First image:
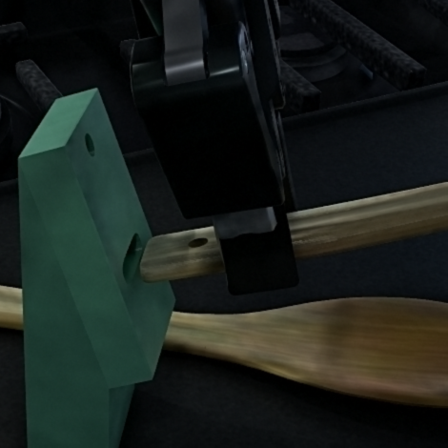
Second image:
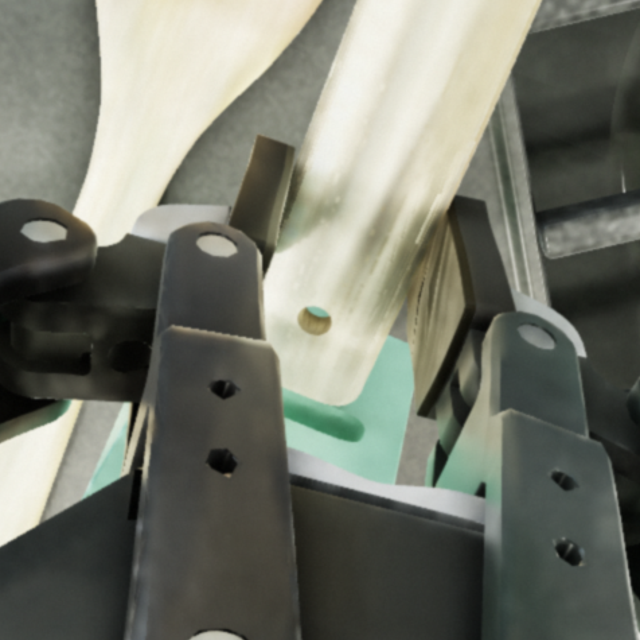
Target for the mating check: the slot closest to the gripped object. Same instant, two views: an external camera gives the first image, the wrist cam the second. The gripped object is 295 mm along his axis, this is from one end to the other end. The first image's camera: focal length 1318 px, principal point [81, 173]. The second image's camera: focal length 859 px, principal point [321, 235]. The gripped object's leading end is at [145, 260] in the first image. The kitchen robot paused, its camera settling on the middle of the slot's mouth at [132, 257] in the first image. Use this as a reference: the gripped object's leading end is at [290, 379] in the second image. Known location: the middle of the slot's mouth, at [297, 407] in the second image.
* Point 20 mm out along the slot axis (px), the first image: [193, 243]
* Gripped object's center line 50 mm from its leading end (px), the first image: [301, 225]
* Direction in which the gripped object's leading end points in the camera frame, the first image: [-0.93, 0.23, 0.30]
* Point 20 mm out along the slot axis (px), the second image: [329, 336]
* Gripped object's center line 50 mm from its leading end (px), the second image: [374, 171]
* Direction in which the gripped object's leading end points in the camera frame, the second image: [-0.30, 0.77, 0.56]
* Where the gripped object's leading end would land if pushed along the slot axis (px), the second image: [286, 389]
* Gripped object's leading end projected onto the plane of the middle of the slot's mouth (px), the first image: [137, 262]
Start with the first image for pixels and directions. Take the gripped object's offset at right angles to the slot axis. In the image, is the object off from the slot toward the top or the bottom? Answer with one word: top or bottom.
bottom
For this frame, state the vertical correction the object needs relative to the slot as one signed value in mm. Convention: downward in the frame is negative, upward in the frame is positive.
+1.7 mm
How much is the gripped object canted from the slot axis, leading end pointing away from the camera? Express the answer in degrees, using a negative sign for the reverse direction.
-1.0
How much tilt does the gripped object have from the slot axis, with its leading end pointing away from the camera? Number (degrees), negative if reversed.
-1.0
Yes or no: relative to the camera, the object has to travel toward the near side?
Yes
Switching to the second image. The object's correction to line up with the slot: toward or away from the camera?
Toward
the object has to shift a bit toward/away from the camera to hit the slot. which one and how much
toward, 3.2 mm
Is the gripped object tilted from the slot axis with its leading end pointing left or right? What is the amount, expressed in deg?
Right, 0.7°
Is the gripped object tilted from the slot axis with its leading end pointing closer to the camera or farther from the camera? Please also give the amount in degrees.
Closer, 0.9°
